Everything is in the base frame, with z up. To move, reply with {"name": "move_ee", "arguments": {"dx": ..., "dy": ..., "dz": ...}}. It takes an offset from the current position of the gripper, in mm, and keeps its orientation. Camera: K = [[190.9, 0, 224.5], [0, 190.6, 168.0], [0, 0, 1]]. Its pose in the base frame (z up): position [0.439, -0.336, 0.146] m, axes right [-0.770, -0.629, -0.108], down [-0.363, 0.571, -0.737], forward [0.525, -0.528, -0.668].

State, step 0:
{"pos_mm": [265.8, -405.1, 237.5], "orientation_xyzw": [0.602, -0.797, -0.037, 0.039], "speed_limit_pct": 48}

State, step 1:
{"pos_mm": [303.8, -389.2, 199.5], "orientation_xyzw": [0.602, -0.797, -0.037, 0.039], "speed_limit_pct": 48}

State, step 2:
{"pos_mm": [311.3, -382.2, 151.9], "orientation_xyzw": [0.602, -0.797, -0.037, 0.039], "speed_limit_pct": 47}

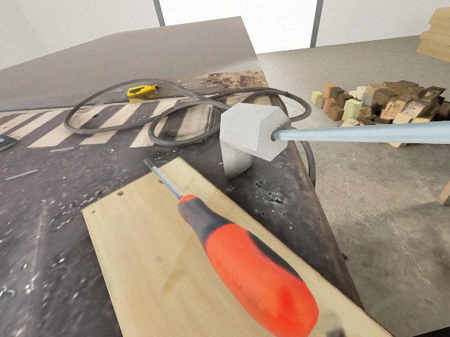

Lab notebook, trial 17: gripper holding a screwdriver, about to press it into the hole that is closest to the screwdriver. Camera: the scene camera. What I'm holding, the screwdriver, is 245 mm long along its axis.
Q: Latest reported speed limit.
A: 47%
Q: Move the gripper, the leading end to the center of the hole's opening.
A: {"name": "move_ee", "arguments": {"dx": 2.6, "dy": -1.9, "dz": -2.2}}
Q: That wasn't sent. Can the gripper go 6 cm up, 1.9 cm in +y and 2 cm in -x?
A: {"name": "move_ee", "arguments": {"dx": -20.0, "dy": 19.0, "dz": 60.0}}
